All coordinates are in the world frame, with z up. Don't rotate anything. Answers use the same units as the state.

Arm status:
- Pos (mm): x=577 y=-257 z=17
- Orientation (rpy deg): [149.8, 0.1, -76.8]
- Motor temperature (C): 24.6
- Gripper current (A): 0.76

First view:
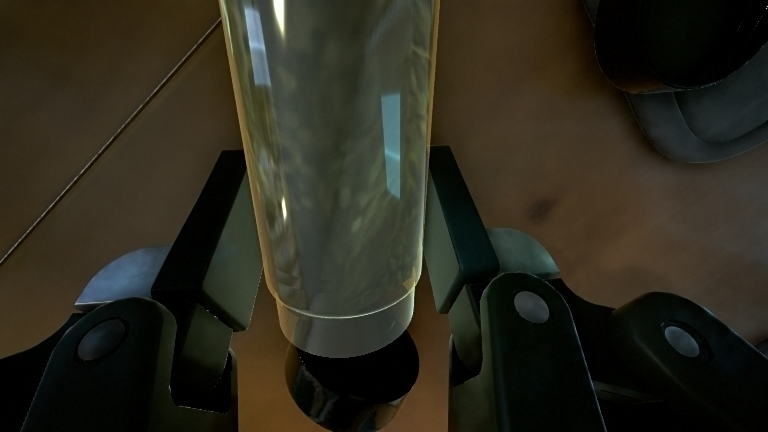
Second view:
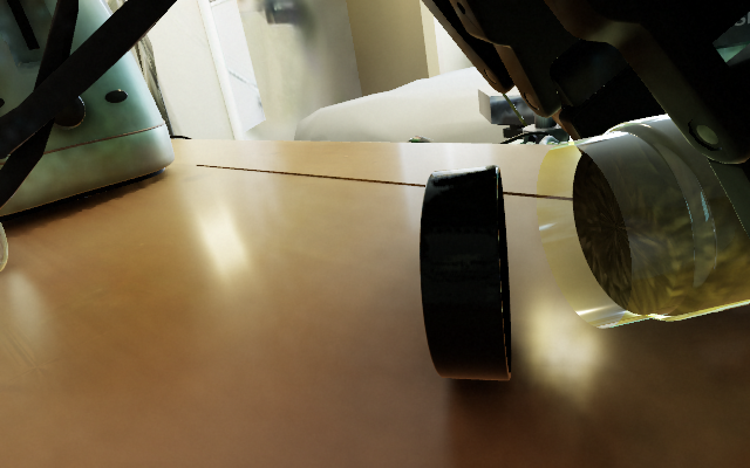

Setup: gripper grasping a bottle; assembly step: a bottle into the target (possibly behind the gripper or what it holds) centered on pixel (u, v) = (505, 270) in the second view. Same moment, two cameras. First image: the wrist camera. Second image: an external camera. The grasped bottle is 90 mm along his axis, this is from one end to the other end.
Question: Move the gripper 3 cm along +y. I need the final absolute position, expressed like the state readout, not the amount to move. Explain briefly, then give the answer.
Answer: Now at x=577 y=-257 z=17
Move by x=0 y=30 z=0
x: 577 + 0 = 577
y: -257 + 30 = -227
z: 17 + 0 = 17
Final answer: x=577 y=-227 z=17
